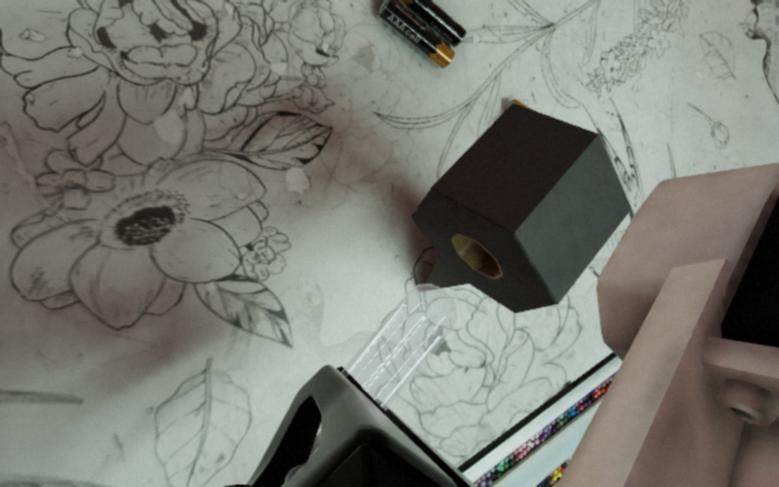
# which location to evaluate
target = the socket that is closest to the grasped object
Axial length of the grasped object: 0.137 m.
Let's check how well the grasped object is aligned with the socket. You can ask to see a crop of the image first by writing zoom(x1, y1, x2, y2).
zoom(350, 150, 630, 430)
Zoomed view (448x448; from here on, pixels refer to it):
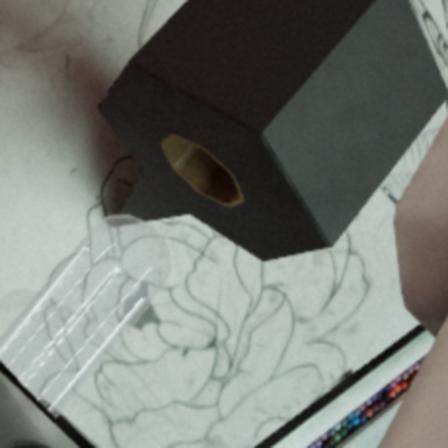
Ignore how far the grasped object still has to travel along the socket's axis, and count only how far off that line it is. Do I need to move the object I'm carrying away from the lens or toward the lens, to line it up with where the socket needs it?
I need to move it away from the lens.
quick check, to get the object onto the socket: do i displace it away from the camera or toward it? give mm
away from the camera, 6.3 mm
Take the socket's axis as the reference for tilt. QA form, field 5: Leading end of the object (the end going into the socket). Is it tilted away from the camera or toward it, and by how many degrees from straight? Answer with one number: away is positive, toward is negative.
-12°
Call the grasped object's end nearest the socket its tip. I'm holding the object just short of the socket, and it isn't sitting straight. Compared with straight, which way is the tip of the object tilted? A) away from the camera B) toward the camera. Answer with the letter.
B
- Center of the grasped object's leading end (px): [152, 227]
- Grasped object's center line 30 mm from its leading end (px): [53, 344]
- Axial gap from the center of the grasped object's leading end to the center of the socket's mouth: 18.5 mm
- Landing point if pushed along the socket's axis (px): [208, 162]
